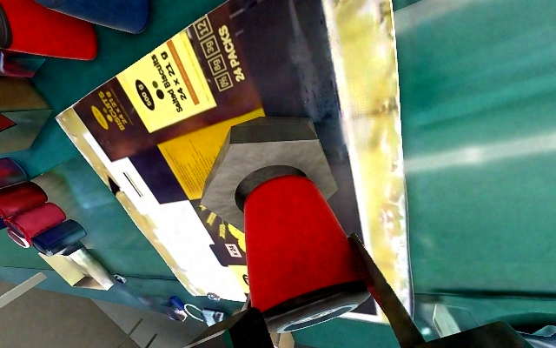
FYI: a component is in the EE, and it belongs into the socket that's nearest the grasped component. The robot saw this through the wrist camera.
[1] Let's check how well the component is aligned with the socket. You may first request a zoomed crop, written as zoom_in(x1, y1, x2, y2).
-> zoom_in(160, 108, 400, 348)
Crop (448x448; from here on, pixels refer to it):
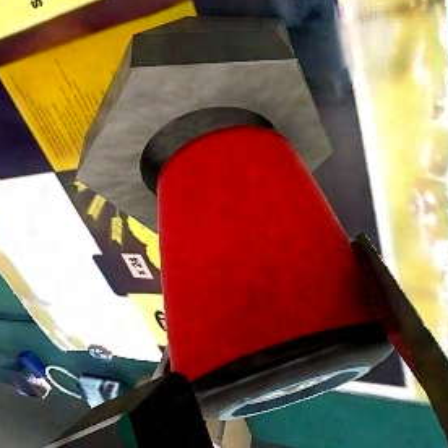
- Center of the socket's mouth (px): x=213, y=164
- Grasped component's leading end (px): x=228, y=177
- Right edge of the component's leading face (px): x=295, y=158
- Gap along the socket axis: 10 mm
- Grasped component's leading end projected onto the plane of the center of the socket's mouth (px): x=224, y=163
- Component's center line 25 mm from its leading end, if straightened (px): x=239, y=218
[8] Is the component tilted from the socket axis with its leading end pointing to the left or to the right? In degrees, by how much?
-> 1.9 degrees left
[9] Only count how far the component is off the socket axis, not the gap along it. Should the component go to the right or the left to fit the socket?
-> It should go to the left.
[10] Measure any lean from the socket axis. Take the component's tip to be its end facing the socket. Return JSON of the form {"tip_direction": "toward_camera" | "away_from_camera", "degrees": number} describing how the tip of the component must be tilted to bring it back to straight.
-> {"tip_direction": "away_from_camera", "degrees": 2.1}
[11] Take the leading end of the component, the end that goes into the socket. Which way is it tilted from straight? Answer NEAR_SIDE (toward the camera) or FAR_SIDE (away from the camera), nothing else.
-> NEAR_SIDE
